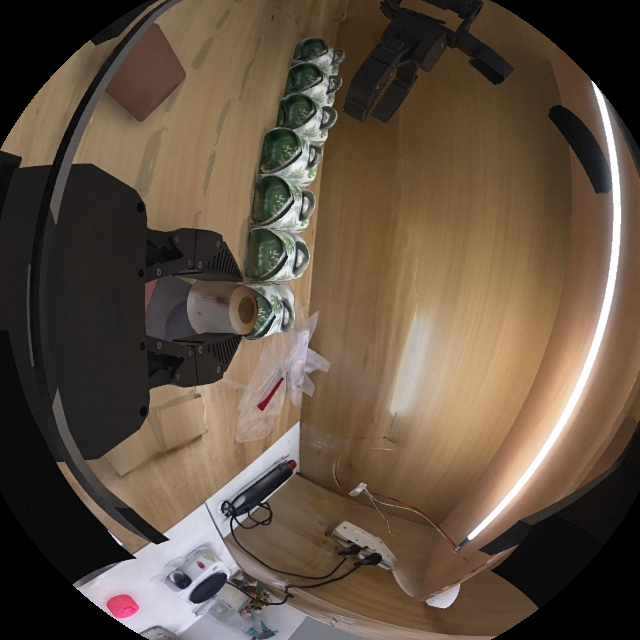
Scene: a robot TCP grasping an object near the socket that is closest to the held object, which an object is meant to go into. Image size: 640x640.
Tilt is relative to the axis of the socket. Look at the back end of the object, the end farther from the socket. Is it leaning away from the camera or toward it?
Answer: Away
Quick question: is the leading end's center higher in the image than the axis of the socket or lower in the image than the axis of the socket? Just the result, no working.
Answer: Higher
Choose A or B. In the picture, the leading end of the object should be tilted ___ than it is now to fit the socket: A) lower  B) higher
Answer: B
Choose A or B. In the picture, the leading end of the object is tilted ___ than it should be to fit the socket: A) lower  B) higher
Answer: A
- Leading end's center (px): (208,306)
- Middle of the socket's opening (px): (189,327)
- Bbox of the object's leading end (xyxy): [185, 276, 227, 336]
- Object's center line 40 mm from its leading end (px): (243,305)
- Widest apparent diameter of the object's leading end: 60 px
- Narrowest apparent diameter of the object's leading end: 41 px
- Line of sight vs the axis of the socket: 35.9 degrees
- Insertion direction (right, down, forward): [-0.87, -0.22, 0.44]
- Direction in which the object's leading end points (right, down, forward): [-0.94, -0.03, 0.33]
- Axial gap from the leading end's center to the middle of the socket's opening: 21 mm
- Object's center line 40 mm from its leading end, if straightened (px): (238,315)
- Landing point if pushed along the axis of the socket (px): (195,301)
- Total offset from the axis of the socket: 25 mm
